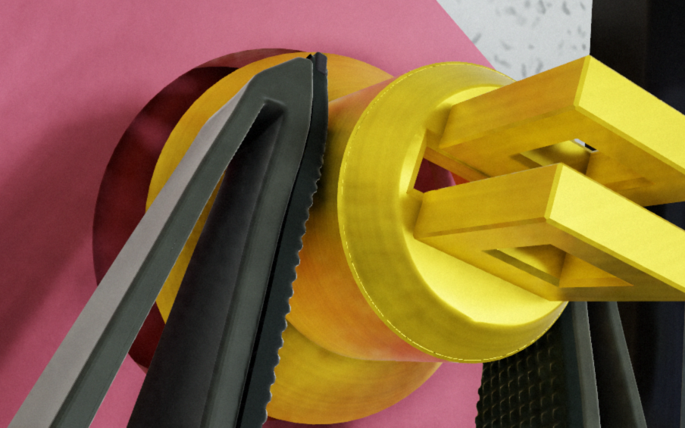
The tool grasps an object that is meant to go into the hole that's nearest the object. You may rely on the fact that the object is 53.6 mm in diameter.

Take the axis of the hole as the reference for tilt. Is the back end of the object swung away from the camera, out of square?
No
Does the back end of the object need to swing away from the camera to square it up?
Yes
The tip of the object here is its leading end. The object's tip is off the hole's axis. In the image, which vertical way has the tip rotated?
Down
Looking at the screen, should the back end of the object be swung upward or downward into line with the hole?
downward
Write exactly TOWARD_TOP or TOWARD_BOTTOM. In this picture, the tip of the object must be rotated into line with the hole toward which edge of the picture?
TOWARD_TOP
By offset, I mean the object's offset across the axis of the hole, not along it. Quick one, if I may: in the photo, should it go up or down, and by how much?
Down, 1 mm
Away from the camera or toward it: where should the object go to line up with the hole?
Toward it
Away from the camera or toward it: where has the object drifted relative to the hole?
Away from it
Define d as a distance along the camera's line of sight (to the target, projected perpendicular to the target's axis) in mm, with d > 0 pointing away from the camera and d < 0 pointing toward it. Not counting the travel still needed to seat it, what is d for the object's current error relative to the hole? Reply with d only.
5
